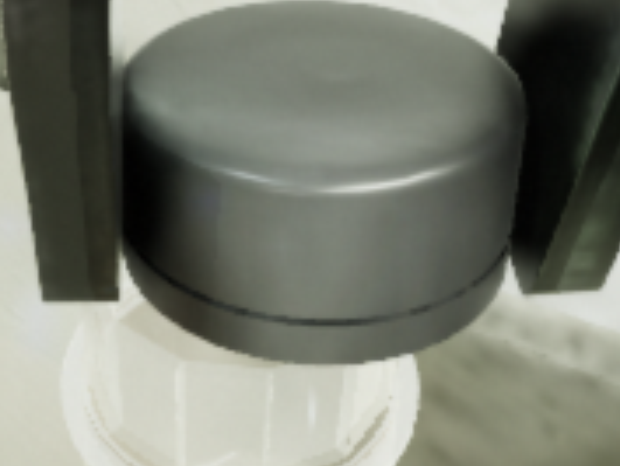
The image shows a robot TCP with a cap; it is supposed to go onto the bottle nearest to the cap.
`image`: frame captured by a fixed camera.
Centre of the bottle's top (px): [244, 254]
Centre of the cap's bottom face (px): [313, 234]
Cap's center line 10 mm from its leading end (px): [318, 147]
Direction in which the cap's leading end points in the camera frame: [-0.03, 0.90, 0.44]
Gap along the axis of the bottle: 3.3 mm
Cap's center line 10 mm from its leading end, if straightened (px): [319, 152]
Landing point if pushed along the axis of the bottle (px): [311, 259]

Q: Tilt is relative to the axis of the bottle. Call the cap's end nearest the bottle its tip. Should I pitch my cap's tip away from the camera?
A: Yes.

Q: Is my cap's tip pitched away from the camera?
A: No.

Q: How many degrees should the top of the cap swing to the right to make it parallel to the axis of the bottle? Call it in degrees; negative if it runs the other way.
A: 0

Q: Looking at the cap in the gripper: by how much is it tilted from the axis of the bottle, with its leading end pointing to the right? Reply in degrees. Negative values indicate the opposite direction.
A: 0

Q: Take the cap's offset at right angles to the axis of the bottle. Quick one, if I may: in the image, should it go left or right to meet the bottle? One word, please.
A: left

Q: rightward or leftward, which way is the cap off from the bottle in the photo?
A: rightward
